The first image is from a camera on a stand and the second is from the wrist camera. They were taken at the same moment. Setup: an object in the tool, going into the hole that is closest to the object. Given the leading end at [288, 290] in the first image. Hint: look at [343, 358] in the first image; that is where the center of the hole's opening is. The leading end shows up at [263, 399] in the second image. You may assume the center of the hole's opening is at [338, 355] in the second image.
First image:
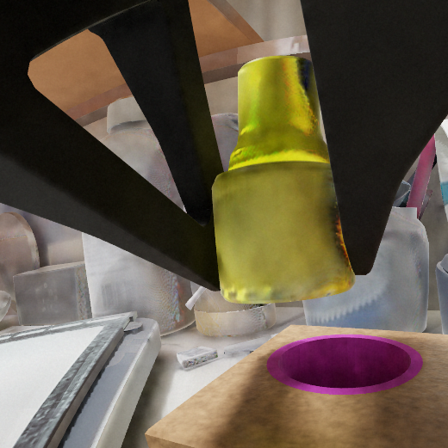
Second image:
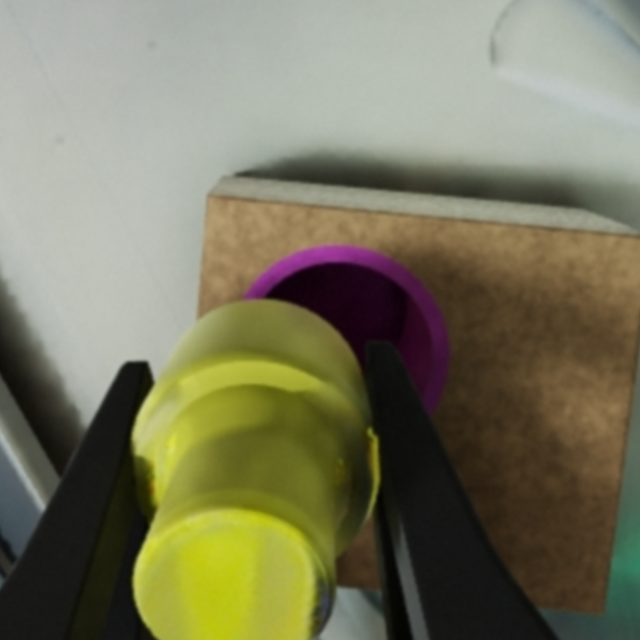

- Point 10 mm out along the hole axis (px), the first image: [342, 314]
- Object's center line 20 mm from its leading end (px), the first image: [281, 194]
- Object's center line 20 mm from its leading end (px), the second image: [254, 457]
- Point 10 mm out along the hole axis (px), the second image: [342, 376]
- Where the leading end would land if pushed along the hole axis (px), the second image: [266, 365]
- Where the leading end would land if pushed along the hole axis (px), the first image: [292, 358]

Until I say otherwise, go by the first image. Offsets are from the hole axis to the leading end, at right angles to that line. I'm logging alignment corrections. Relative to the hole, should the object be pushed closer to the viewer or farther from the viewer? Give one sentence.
It should be pushed closer to the viewer.

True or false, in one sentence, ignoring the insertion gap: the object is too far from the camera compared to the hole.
True, it is too far from the camera.

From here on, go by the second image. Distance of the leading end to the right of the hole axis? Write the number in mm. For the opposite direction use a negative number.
-11.3

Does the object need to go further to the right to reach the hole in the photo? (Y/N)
Y
